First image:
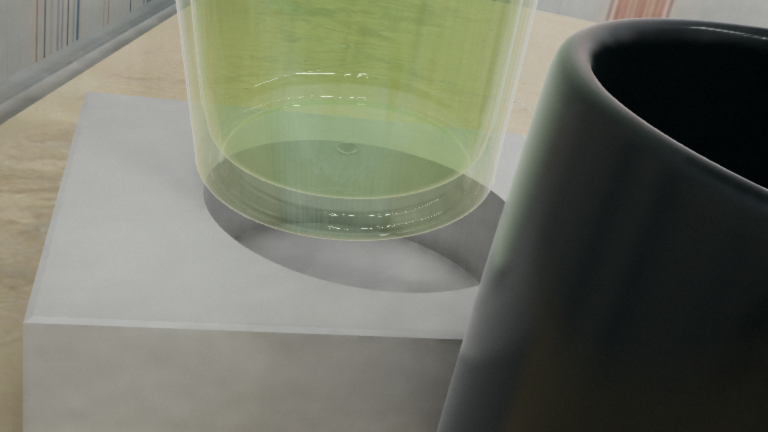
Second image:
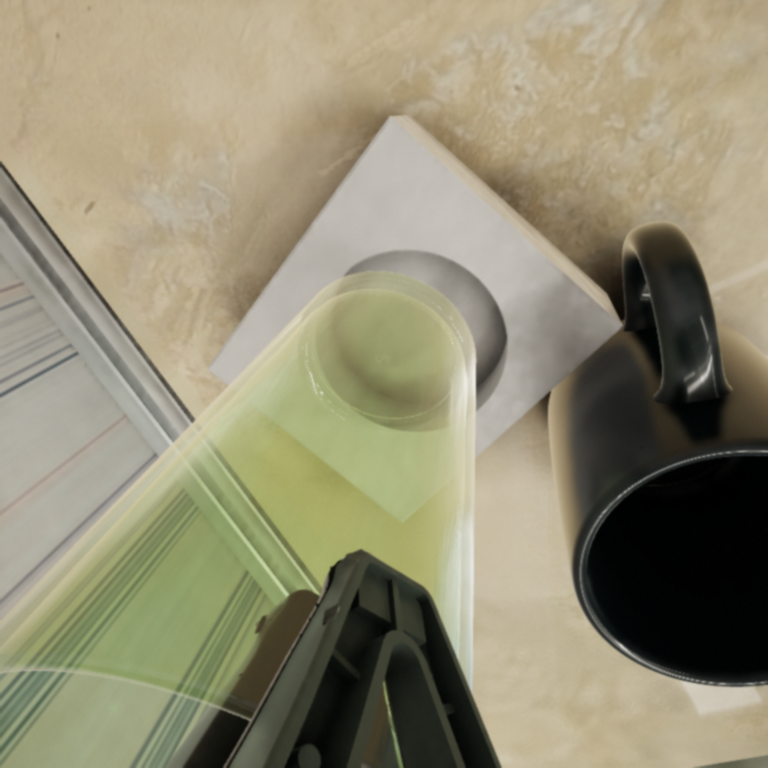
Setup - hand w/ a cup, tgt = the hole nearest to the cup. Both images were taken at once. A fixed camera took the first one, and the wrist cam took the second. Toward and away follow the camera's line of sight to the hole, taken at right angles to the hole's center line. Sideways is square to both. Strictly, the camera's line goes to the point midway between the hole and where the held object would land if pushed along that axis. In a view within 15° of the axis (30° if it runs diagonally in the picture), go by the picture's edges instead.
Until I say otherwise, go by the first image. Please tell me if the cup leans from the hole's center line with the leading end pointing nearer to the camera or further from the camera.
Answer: further
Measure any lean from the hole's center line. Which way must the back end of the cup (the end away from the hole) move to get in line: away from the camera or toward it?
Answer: Away from the camera
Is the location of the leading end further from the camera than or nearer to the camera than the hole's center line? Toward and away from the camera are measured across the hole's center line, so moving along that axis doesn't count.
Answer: further
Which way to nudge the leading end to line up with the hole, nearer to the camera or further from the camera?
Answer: nearer
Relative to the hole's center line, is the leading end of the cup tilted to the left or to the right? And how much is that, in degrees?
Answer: right, 6 degrees
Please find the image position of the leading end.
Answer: (346, 162)
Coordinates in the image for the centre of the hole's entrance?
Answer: (367, 205)
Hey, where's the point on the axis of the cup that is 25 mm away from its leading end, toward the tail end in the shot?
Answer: (353, 48)
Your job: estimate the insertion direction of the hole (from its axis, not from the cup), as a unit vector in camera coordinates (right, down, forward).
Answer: [-0.18, 0.88, 0.44]
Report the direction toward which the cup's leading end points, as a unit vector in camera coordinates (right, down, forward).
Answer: [-0.07, 0.84, 0.53]
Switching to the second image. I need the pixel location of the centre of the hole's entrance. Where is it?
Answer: (408, 346)
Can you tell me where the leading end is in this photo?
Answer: (385, 354)
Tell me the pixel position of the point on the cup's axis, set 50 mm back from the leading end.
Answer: (347, 446)
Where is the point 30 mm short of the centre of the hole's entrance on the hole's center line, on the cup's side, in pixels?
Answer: (393, 381)
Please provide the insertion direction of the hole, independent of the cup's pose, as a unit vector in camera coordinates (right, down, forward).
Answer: [0.19, -0.41, 0.89]
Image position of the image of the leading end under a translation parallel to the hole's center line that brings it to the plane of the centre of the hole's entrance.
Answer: (389, 347)
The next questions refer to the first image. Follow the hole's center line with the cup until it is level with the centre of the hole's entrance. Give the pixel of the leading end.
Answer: (341, 193)
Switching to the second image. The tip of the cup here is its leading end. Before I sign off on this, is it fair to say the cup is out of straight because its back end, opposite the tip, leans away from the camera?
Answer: Yes
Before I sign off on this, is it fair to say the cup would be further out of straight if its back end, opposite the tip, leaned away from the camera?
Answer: Yes
